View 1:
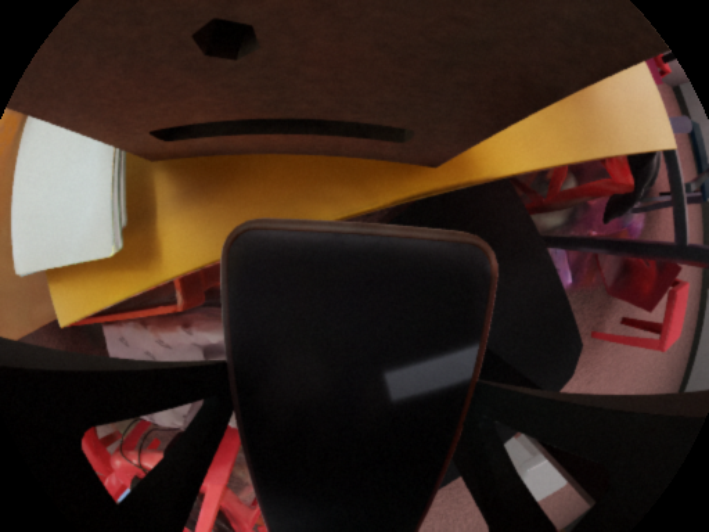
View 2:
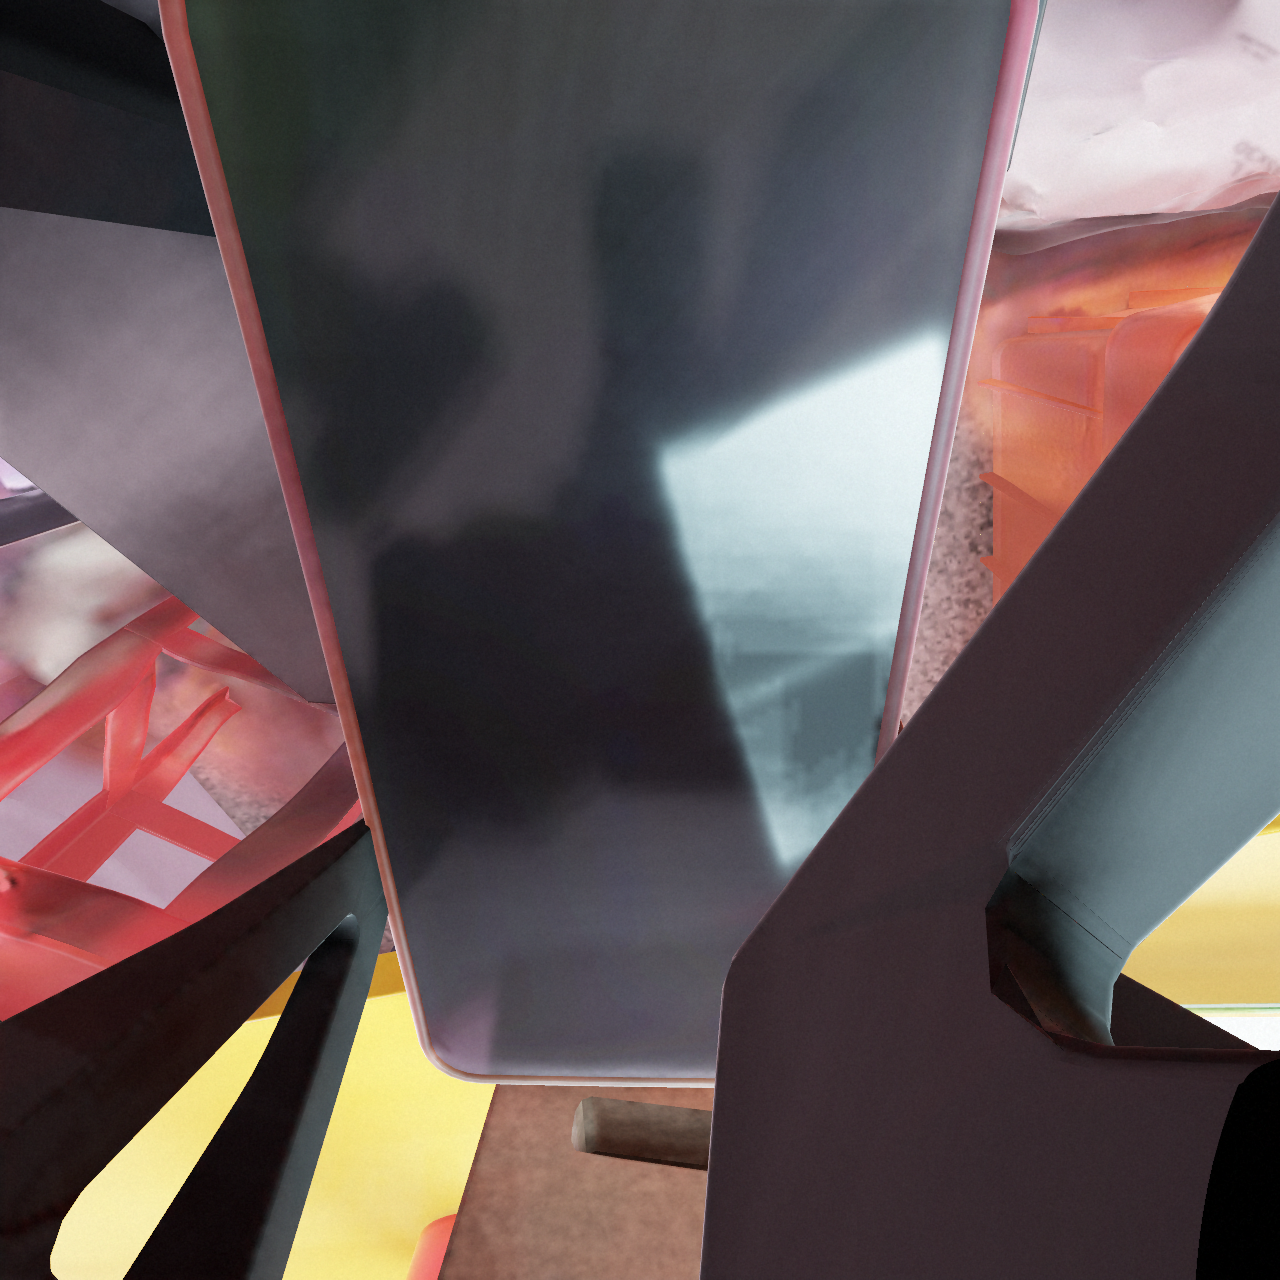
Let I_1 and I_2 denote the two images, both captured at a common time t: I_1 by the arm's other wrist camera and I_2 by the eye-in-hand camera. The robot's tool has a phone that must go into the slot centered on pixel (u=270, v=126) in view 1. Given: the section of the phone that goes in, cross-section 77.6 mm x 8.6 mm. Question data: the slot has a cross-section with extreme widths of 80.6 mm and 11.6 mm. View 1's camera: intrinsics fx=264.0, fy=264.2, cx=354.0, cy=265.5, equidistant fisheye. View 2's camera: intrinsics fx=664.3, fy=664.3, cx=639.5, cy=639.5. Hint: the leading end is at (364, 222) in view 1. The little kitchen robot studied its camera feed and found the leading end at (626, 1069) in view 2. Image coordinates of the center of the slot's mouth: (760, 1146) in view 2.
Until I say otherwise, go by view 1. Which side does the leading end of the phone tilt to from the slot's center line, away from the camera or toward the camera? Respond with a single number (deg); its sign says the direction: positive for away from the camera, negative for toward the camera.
-1
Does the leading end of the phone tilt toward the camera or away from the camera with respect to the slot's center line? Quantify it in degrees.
1 degree toward
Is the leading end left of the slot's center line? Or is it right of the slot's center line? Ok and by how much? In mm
27.3 mm right
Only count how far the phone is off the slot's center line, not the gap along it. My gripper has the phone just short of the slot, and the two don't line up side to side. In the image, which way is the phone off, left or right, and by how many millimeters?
Right, 27.3 mm
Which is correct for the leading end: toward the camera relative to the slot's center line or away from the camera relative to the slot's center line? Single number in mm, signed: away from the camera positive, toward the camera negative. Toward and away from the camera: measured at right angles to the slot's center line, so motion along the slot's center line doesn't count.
-4.7
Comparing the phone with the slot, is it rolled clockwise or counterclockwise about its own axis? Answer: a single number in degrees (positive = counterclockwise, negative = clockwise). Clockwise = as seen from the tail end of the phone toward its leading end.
+6
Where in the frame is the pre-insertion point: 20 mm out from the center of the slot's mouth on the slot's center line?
(263, 195)
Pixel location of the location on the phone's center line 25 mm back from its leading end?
(358, 316)
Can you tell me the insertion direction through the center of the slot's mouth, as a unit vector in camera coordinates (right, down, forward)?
[0.06, -0.99, -0.11]
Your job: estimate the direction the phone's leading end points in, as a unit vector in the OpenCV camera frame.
[0.07, -0.99, -0.12]
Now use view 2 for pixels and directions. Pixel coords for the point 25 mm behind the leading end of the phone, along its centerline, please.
(624, 982)
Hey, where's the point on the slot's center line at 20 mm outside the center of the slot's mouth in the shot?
(767, 1090)
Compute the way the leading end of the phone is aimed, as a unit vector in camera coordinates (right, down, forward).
[0.01, 0.90, 0.43]
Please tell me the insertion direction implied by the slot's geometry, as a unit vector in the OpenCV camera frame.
[0.01, 0.90, 0.44]
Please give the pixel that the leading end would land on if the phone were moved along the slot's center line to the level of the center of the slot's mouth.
(629, 1144)
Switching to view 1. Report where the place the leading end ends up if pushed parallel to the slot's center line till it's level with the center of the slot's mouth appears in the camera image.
(370, 127)
